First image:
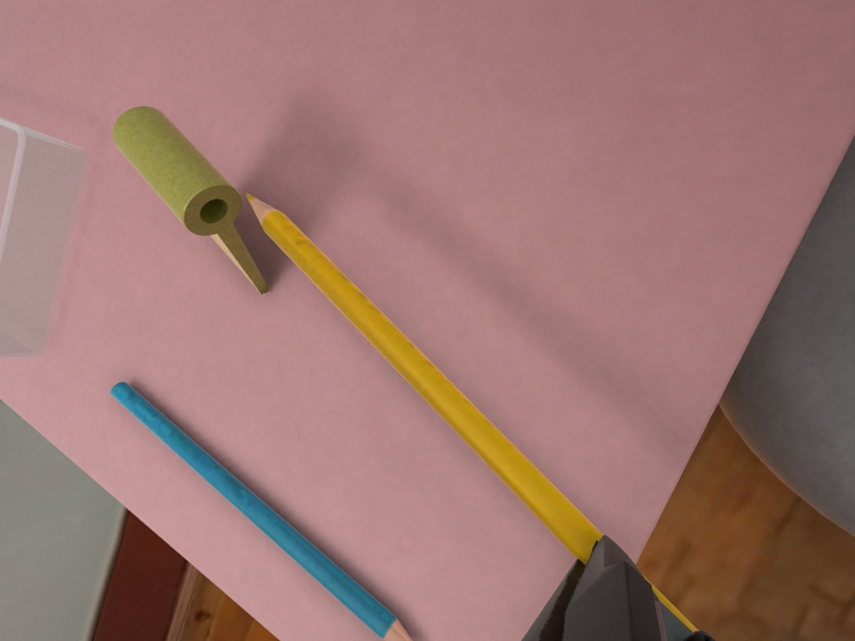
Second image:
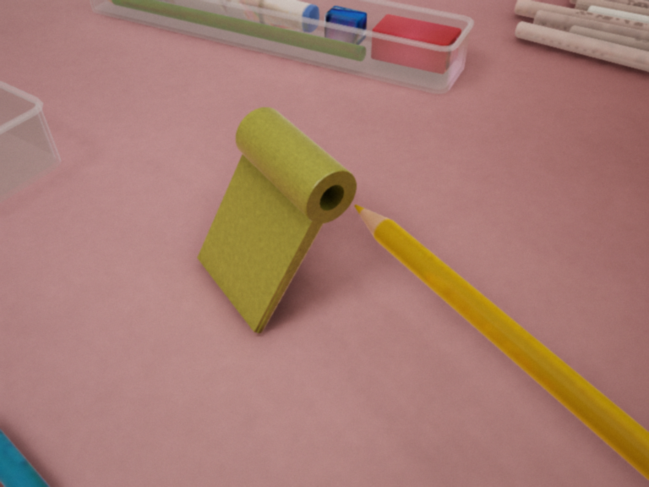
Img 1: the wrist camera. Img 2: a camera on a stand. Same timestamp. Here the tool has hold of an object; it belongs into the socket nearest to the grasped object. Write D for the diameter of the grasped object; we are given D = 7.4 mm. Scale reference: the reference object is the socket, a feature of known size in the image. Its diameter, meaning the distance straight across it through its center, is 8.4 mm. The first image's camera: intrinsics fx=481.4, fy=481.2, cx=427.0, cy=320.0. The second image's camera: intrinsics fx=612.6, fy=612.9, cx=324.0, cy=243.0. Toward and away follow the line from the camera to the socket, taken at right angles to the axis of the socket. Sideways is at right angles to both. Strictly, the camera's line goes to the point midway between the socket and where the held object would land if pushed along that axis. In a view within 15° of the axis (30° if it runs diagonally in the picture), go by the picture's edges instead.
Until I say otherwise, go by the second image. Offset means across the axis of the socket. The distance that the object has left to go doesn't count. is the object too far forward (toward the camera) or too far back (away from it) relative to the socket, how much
too far back, 10 mm
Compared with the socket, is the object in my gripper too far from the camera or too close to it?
It's too far from the camera.
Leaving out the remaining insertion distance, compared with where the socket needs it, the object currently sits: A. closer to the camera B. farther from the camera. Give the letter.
B
